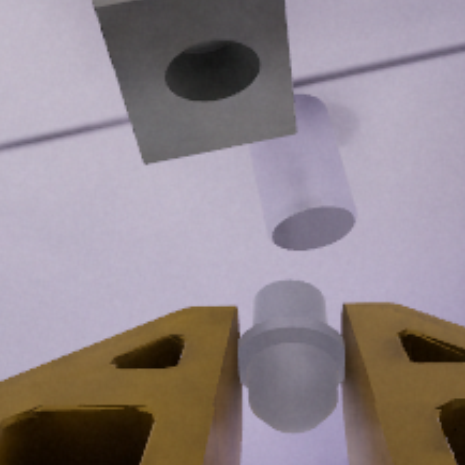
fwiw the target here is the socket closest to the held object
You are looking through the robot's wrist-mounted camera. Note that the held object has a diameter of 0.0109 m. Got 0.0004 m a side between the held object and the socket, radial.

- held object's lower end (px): (289, 304)
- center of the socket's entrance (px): (212, 72)
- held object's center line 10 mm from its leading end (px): (292, 391)
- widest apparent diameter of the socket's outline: 96 px
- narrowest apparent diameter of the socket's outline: 59 px
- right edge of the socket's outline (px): (260, 62)
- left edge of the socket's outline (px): (165, 82)
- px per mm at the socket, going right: 8.2
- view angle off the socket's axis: 52°
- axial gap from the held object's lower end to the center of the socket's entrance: 31 mm
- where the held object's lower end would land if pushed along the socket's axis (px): (237, 69)
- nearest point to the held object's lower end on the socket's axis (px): (260, 309)

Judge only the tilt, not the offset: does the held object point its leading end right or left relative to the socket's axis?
right

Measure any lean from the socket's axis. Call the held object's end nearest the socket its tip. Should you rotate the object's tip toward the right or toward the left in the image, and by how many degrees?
Toward the left, 8°

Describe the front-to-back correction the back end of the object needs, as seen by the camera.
Leaning away from the camera

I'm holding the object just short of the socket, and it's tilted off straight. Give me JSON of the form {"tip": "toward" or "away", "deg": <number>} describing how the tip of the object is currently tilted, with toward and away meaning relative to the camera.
{"tip": "away", "deg": 17}

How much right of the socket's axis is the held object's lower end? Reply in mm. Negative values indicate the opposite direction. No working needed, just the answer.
3

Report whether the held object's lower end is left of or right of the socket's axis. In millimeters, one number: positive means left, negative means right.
-3
